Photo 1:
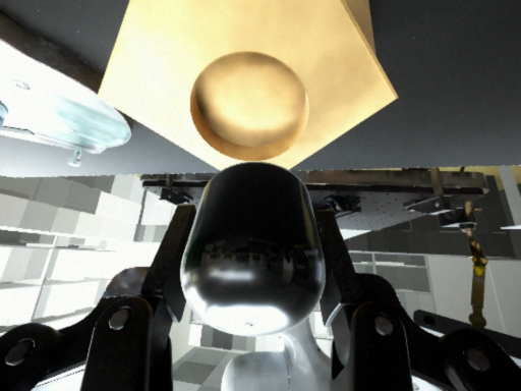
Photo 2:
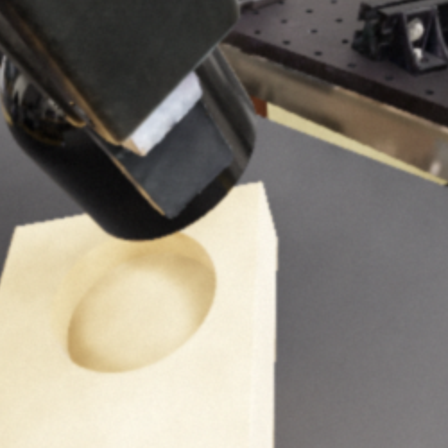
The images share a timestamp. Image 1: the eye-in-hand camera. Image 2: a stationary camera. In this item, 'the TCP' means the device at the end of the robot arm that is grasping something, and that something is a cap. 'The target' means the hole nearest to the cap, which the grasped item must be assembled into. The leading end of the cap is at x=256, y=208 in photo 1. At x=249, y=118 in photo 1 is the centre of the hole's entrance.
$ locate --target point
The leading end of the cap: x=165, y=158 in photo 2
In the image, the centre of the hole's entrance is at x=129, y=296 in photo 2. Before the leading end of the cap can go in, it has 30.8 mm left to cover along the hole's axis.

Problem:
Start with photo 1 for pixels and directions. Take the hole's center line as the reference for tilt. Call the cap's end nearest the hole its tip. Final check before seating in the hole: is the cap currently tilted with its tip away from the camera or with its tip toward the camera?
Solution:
It is tilted with its tip 13° away from the camera.
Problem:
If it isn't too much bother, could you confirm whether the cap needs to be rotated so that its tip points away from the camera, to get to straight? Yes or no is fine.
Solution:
No
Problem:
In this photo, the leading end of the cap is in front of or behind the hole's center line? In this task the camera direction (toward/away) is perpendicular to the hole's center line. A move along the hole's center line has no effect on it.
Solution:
behind
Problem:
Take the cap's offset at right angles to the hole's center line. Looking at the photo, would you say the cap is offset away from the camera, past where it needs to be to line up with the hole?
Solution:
Yes
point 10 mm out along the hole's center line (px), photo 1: x=248, y=130
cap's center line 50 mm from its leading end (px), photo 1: x=251, y=316
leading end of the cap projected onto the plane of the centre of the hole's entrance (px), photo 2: x=195, y=230
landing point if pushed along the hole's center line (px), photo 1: x=257, y=164
